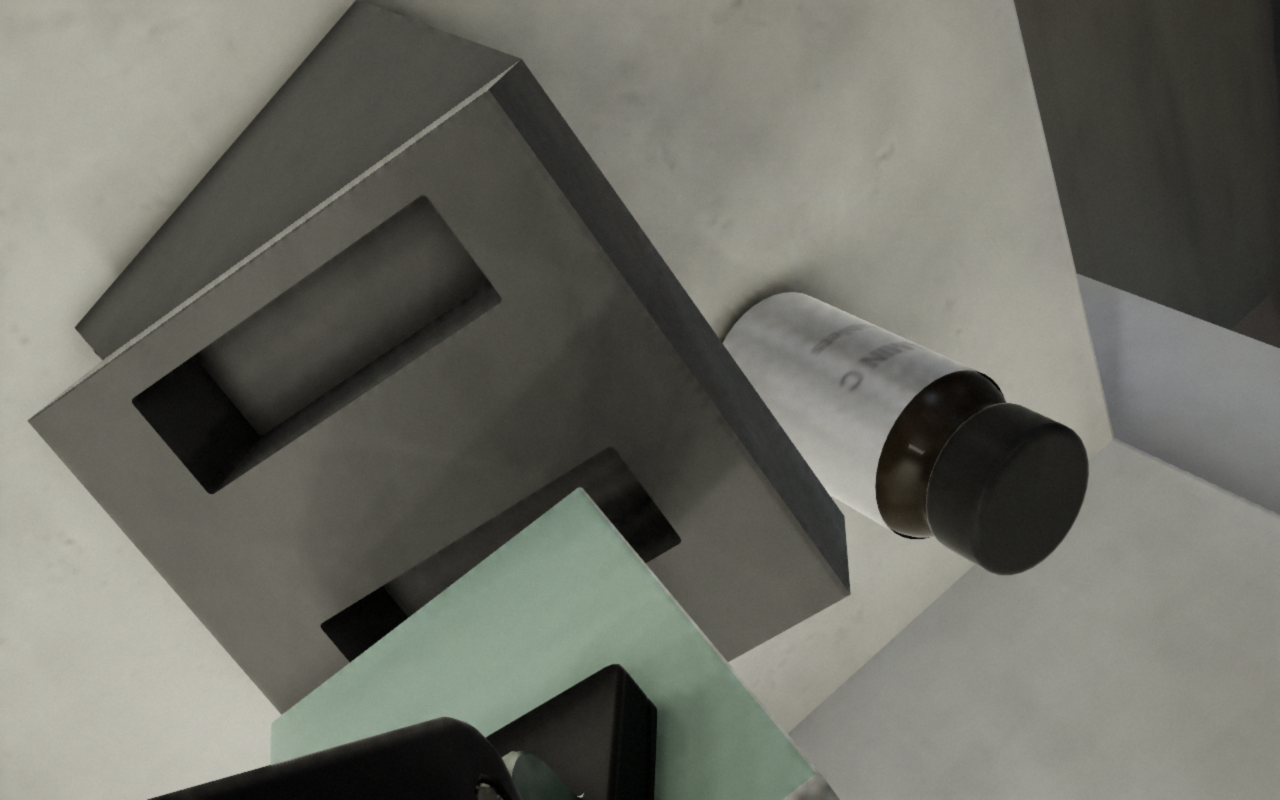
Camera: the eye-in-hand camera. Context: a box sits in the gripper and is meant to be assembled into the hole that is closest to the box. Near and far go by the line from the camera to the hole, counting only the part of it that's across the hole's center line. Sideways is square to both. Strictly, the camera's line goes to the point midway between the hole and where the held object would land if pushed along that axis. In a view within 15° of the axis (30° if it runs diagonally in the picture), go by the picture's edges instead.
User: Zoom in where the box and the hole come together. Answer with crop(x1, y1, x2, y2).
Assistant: crop(170, 180, 790, 800)
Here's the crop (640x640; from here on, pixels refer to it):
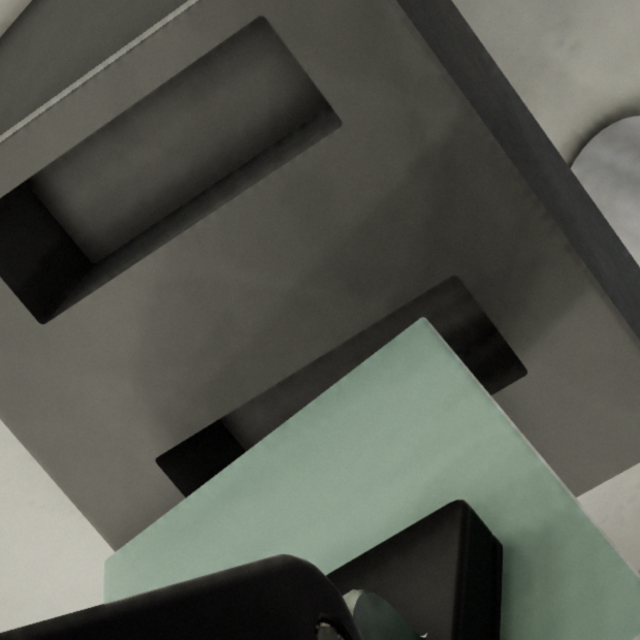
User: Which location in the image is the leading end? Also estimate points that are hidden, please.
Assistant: [301, 481]
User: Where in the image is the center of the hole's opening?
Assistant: [337, 417]
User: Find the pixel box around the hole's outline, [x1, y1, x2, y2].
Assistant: [153, 273, 530, 549]
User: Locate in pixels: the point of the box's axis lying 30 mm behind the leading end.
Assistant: [323, 548]
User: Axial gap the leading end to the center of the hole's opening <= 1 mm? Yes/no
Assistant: no
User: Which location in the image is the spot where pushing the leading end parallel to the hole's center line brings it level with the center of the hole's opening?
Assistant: [323, 424]
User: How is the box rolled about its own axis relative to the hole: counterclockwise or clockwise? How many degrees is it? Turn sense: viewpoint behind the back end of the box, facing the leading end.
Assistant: 0 degrees
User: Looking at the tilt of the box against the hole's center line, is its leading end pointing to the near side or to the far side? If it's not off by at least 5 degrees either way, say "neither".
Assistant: far side
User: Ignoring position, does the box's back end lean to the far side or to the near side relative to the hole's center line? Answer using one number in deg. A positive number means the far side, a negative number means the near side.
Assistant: -17
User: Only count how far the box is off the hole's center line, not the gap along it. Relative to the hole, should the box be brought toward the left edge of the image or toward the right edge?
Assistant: It should be brought toward the right edge.
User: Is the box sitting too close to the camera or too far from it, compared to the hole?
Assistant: Too far
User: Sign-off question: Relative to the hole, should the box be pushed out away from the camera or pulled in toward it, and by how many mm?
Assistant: In toward the camera, 2 mm
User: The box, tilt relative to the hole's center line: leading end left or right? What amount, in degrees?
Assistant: left, 13 degrees
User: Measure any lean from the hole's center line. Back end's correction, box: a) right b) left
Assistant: b
